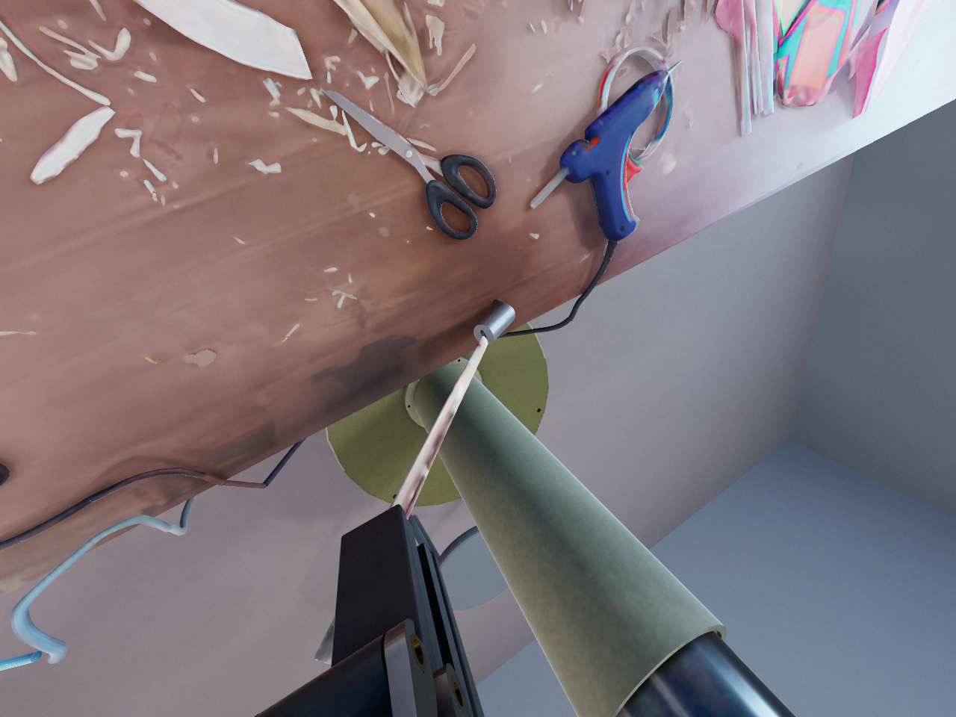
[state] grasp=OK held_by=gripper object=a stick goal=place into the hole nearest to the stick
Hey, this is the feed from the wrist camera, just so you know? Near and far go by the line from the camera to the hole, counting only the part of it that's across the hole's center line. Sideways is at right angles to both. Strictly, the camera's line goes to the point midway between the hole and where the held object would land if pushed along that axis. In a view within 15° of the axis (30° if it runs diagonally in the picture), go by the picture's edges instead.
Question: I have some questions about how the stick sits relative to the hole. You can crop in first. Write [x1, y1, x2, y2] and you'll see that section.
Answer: [410, 290, 510, 390]
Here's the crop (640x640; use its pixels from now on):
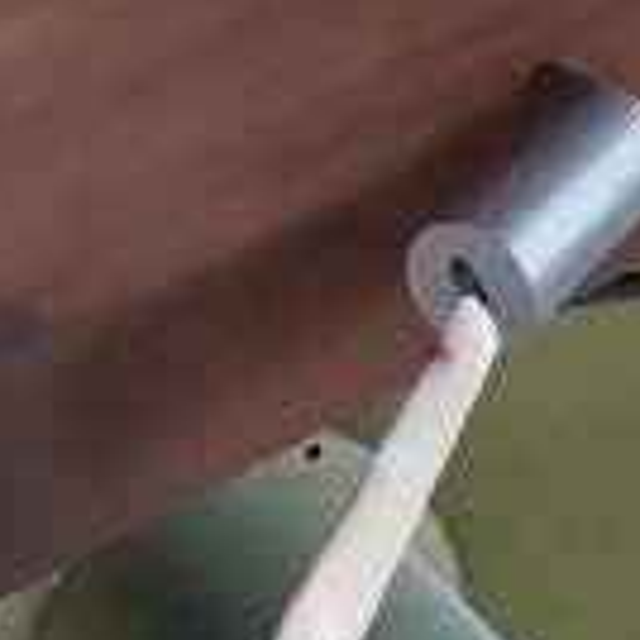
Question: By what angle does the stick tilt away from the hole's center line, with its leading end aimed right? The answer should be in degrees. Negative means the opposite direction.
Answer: -9
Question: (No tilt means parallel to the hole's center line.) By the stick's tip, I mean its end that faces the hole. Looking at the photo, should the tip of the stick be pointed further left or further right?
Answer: It should be pointed further right.
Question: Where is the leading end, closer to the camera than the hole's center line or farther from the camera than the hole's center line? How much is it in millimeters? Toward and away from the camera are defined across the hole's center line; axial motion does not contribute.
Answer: Closer, 8 mm
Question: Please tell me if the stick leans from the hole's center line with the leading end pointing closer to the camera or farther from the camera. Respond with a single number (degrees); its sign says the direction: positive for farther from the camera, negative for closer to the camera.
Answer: +16
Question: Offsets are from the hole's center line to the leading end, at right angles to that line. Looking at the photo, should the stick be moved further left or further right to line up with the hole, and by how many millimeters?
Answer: Further left, 4 mm
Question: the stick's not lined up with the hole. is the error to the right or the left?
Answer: to the right
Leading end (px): (480, 320)
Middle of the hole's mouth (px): (469, 288)
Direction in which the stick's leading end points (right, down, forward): [0.23, -0.48, 0.85]
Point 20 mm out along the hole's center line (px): (396, 361)
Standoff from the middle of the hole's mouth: 11 mm
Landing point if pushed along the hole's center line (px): (519, 280)
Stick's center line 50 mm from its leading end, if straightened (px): (275, 529)
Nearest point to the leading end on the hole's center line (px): (429, 328)
